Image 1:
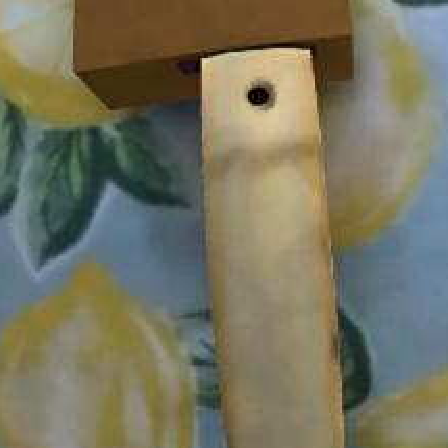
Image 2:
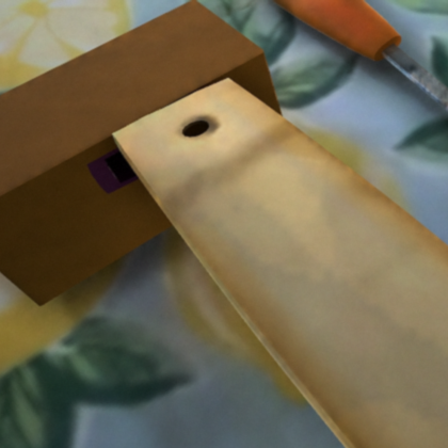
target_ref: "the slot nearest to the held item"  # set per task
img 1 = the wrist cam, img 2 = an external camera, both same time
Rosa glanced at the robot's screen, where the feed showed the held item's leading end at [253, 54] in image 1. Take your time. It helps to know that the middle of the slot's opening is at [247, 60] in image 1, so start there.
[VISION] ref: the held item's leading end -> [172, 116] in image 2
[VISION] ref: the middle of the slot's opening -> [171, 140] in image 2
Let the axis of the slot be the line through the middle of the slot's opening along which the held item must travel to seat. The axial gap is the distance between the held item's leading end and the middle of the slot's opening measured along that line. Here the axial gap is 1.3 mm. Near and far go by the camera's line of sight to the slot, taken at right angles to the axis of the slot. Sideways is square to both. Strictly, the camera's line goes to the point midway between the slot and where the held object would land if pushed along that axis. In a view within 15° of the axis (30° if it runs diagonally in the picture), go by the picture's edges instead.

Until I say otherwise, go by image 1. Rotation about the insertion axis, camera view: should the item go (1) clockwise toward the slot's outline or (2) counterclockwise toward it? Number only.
2
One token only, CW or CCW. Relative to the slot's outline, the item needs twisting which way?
CCW
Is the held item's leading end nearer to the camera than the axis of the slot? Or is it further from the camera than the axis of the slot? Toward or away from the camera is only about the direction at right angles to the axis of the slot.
nearer
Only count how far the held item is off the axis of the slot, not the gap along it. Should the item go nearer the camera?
No
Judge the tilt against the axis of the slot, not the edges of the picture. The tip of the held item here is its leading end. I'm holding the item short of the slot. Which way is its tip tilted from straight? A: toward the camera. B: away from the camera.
B
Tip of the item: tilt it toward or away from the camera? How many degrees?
Toward, 4°
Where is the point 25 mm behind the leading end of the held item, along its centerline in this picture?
[261, 149]
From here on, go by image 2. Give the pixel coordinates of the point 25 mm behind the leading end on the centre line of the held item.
[228, 170]
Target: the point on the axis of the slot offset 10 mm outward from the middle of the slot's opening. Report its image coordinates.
[191, 163]
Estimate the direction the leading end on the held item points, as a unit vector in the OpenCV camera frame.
[-0.58, -0.54, 0.61]
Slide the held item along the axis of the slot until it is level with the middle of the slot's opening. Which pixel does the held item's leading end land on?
[169, 113]
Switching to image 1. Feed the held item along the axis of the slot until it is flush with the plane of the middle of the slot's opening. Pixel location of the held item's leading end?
[253, 49]
